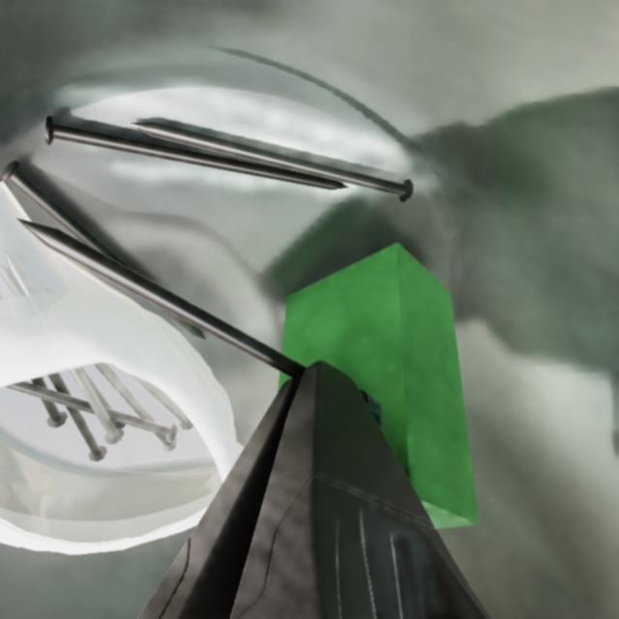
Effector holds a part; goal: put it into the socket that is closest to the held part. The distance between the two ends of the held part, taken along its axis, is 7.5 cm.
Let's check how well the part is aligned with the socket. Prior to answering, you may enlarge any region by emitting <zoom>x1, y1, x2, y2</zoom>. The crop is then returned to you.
<zoom>240, 320, 460, 540</zoom>
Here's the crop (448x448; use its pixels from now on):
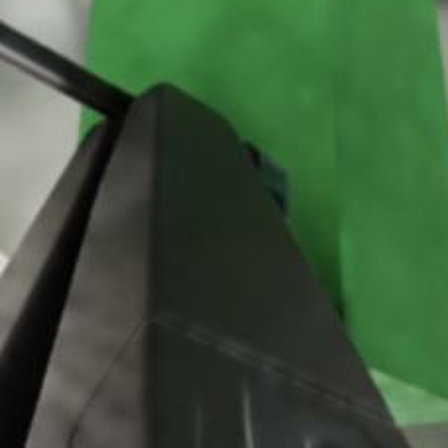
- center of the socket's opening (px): (246,204)
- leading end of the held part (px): (242,172)
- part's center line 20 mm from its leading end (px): (109,99)
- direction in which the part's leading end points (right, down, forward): [0.72, 0.46, 0.52]
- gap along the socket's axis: 6.8 mm
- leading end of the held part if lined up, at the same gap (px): (209,184)
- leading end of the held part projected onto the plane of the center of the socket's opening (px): (279,193)
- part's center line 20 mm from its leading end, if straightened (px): (119,104)

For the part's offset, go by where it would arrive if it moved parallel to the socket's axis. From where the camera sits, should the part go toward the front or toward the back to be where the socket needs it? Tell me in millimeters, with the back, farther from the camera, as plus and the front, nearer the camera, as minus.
+3.6 mm

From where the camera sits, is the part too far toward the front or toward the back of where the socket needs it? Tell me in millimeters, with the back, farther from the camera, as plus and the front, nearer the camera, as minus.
-3.6 mm

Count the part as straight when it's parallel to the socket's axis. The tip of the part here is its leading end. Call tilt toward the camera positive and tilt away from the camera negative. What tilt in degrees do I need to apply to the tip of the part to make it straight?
-5°
